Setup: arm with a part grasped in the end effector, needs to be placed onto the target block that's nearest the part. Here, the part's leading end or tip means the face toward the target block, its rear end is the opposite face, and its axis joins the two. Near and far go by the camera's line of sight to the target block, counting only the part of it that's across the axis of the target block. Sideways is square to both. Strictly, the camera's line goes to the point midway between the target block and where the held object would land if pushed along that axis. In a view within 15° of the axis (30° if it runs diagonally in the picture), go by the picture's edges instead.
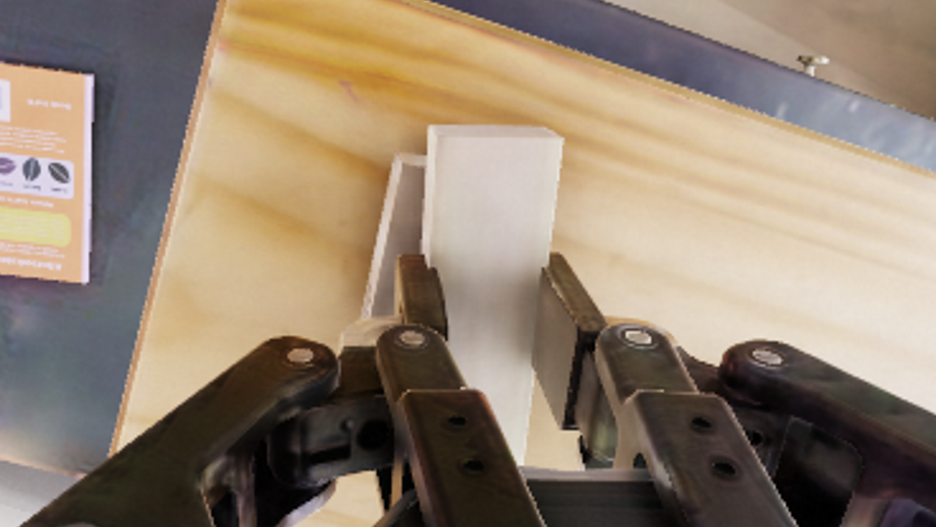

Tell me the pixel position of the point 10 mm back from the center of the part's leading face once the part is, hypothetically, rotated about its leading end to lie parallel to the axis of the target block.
[481, 308]
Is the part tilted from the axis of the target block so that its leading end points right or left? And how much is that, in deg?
Right, 2 deg
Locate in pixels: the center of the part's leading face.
[472, 292]
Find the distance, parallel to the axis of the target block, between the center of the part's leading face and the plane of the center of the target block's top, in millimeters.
1.2 mm
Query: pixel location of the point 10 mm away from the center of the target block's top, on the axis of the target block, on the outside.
[425, 348]
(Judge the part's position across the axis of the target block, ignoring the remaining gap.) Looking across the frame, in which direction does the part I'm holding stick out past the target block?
To the right.
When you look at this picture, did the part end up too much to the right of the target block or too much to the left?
right
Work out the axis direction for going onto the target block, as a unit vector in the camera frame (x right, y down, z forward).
[-0.02, -0.36, 0.93]
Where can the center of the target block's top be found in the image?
[419, 330]
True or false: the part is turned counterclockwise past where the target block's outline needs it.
True
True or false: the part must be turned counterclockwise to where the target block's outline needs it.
False
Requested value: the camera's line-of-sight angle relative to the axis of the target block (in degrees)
25 deg
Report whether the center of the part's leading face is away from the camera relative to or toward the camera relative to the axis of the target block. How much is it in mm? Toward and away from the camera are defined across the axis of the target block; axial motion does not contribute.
Toward, 4.2 mm
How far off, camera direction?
4.2 mm too close to the camera.
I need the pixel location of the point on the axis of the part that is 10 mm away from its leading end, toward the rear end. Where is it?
[479, 308]
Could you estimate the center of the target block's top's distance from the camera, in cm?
18.2 cm
